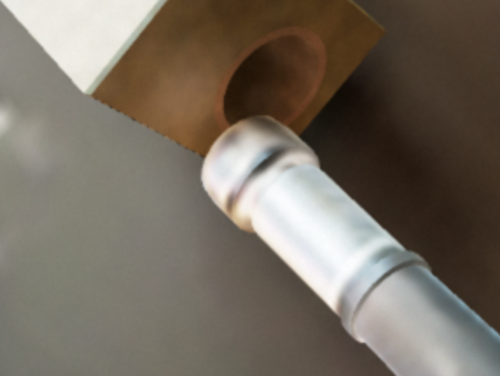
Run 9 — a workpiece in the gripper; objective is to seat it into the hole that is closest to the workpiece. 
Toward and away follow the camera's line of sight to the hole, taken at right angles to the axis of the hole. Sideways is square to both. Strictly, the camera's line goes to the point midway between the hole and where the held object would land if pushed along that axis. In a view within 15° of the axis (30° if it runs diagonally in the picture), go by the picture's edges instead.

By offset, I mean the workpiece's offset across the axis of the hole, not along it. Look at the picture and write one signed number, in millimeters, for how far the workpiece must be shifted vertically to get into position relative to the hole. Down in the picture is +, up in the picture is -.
-9.5 mm
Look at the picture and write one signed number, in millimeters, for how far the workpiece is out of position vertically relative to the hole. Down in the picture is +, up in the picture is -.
+9.5 mm
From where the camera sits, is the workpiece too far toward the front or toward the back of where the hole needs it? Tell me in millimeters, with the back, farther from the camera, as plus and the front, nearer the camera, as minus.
-3.7 mm
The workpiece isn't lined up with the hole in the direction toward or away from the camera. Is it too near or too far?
Too near
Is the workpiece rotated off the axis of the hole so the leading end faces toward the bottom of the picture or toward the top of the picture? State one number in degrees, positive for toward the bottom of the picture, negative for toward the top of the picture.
1
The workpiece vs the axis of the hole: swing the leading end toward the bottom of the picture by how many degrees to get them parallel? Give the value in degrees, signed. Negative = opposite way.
-1
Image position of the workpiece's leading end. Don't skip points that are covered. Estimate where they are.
(238,152)
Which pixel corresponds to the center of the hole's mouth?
(271,85)
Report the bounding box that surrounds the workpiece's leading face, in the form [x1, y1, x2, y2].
[196, 110, 279, 193]
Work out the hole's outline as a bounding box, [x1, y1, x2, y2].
[222, 35, 318, 133]
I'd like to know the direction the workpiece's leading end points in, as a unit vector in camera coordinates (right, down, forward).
[-0.59, -0.56, 0.58]
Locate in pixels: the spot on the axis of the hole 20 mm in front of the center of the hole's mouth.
(361,170)
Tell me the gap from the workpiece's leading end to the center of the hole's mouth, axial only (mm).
6.9 mm
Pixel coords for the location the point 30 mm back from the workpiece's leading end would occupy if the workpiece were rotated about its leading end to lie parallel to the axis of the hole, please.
(380,299)
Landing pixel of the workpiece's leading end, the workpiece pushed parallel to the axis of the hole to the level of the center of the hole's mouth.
(209,123)
